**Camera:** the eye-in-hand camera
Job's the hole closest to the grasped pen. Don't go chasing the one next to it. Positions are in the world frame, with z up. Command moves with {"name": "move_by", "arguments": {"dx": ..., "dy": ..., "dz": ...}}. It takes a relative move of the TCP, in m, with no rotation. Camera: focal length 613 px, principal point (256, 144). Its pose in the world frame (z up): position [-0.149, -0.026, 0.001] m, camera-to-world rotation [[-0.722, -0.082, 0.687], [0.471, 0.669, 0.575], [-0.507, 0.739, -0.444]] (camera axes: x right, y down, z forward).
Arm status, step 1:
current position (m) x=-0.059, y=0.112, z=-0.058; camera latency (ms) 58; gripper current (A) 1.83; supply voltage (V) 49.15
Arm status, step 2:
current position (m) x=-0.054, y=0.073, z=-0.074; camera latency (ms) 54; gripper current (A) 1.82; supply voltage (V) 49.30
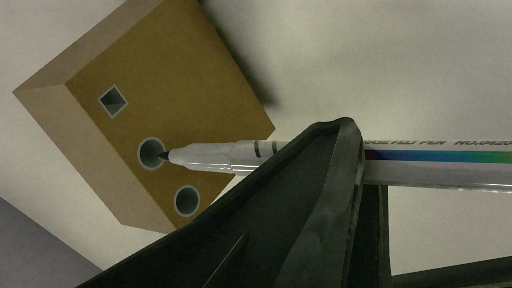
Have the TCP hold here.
{"name": "move_by", "arguments": {"dx": 0.000, "dy": 0.000, "dz": 0.000}}
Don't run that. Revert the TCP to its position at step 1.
{"name": "move_by", "arguments": {"dx": -0.005, "dy": 0.039, "dz": 0.016}}
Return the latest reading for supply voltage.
49.30 V
